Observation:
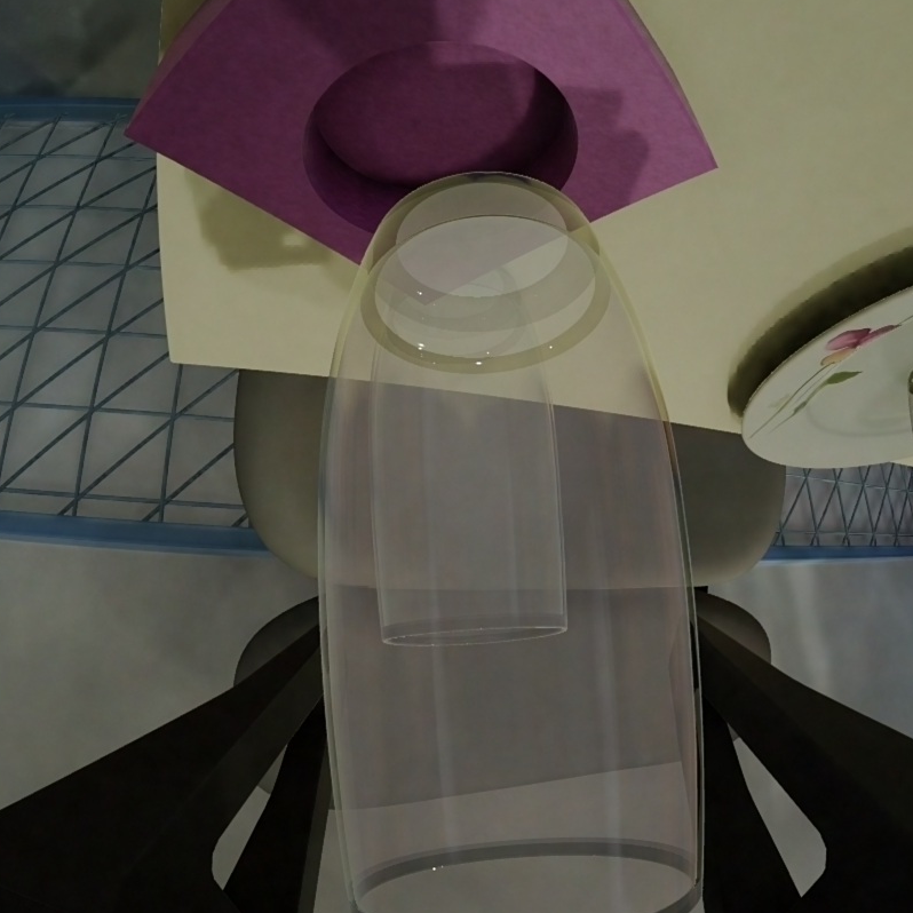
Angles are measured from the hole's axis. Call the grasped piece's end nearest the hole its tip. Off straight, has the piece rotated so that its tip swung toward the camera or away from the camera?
Away from the camera
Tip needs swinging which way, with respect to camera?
Toward the camera.
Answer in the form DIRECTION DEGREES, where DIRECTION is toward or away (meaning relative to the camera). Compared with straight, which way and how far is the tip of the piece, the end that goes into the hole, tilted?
away 1.5
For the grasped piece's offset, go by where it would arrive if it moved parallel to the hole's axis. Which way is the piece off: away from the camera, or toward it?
away
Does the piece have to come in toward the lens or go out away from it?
in
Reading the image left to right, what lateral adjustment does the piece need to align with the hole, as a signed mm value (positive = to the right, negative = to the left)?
-8.2 mm
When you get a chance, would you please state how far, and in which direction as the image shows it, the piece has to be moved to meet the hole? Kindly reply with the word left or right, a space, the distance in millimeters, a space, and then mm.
left 8.2 mm
